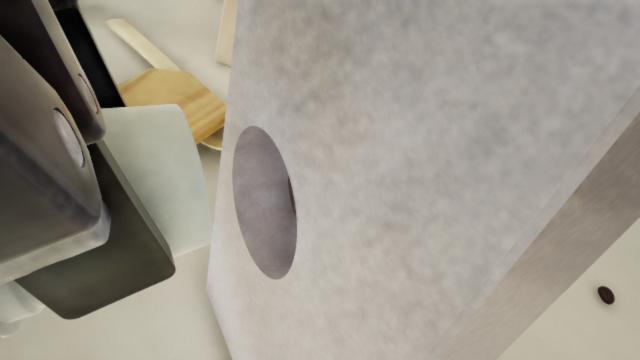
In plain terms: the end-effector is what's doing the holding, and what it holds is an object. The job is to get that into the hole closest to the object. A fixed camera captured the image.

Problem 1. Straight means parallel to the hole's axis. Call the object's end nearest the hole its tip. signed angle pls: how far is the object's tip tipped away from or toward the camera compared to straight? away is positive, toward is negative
-5°

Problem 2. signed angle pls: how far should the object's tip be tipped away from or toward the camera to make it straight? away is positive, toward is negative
+5°

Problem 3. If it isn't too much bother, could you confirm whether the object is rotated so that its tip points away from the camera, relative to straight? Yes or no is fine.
No

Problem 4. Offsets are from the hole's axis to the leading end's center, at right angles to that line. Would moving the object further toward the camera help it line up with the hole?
Yes

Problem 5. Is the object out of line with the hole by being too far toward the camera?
No

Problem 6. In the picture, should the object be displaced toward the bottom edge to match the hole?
Yes

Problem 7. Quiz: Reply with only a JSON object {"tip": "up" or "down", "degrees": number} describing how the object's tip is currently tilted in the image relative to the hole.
{"tip": "up", "degrees": 5}

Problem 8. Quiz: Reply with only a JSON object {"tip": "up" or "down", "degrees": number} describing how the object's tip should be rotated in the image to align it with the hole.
{"tip": "down", "degrees": 5}
